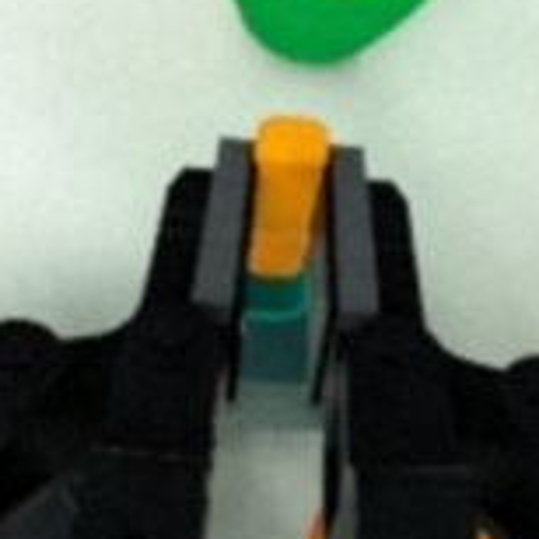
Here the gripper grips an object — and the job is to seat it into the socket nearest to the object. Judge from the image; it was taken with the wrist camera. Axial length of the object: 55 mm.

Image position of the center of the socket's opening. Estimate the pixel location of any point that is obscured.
(269, 286)

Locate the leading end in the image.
(274, 257)

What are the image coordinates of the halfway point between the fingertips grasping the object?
(285, 212)

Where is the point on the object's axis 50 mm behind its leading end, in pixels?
(292, 152)

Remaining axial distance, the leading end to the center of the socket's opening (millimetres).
19.8 mm

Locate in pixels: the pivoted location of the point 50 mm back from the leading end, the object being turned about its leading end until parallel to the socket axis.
(271, 111)

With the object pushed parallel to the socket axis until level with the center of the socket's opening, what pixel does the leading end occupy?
(275, 297)

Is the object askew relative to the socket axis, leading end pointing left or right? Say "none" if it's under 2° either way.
Left

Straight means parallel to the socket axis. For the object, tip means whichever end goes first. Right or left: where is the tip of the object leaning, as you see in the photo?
left

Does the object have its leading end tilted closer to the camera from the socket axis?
No

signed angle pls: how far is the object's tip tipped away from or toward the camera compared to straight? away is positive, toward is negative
+9°

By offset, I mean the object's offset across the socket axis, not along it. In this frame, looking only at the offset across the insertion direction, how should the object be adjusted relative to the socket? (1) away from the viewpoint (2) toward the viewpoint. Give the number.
1

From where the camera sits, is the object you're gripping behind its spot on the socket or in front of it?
In front

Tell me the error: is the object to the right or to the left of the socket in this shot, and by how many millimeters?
To the right, 1.2 millimeters

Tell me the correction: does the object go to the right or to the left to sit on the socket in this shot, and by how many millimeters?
To the left, 1.2 millimeters
